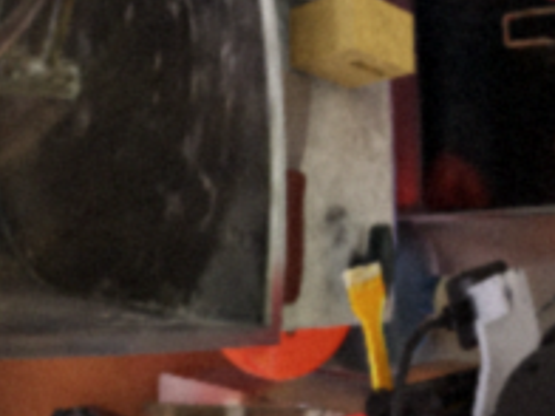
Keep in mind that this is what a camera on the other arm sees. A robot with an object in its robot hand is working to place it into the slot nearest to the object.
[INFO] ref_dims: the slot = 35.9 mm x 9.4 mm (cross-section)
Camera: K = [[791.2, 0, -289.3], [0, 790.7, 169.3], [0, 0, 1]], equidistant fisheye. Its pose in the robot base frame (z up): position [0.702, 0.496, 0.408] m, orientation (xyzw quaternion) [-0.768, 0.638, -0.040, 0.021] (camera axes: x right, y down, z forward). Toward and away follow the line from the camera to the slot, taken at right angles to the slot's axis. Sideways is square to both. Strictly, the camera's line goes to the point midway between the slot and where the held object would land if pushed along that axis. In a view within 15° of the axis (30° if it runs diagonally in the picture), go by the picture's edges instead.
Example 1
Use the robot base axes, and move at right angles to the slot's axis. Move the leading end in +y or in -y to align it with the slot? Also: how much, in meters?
Hard to tell from this view: somewhere between 0.0040 m -y and 0.0080 m +y. I'd look again from closer, or from another side.

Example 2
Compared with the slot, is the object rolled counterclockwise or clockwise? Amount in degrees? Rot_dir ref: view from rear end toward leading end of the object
Hard to tell from this view: somewhere between 8° clockwise and 21° counterclockwise. A closer look or another angle would help.

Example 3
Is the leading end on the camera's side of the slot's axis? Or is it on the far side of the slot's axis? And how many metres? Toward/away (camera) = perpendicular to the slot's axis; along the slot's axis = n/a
Unclear from this view: somewhere between 0.0210 m to the camera's side and 0.0040 m to the far side. A closer look or another angle would help.

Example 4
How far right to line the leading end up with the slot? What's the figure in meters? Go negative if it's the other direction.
-0.0004

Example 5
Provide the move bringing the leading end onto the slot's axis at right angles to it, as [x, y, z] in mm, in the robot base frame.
[0.0, -1.8, -2.1]

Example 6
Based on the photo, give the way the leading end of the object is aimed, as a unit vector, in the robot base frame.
[0.93, 0.24, -0.27]

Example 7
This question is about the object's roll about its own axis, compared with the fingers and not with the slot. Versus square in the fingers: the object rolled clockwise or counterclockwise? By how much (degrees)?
Hard to tell from this view: somewhere between 7° clockwise and 22° counterclockwise. A closer look or another angle would help.

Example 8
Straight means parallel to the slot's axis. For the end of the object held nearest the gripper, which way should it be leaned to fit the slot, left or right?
left

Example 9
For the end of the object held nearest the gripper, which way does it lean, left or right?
right
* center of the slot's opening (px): (370, 69)
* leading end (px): (360, 267)
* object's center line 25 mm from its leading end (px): (368, 305)
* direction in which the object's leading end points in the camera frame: [-0.08, -0.94, 0.34]
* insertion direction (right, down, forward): [0.18, -0.98, 0.09]
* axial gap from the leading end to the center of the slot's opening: 0.1290 m
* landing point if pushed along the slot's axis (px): (370, 67)
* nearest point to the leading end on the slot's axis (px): (360, 267)
